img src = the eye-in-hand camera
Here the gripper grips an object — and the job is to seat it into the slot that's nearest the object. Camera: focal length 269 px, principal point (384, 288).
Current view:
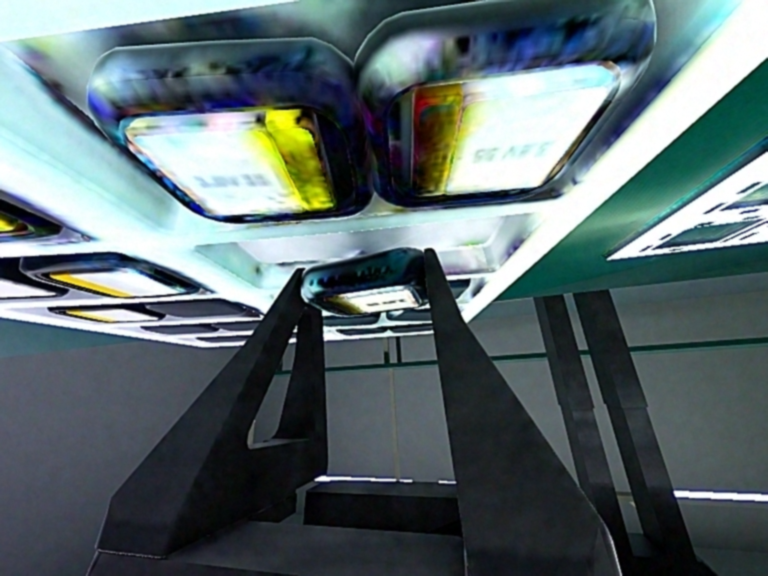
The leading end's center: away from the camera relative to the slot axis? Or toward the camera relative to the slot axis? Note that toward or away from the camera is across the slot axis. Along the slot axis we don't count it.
away
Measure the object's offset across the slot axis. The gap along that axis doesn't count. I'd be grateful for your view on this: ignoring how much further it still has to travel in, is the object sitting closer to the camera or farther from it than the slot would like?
farther
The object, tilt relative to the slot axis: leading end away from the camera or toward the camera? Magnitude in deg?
away, 1°
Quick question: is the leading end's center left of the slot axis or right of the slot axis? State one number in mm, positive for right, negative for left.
0
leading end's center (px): (369, 272)
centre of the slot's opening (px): (367, 261)
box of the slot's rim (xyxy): [182, 211, 548, 291]
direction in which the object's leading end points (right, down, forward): [-0.05, -0.94, 0.32]
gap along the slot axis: 3 mm
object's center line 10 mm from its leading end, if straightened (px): (370, 295)
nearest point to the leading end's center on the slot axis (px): (368, 269)
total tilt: 1°
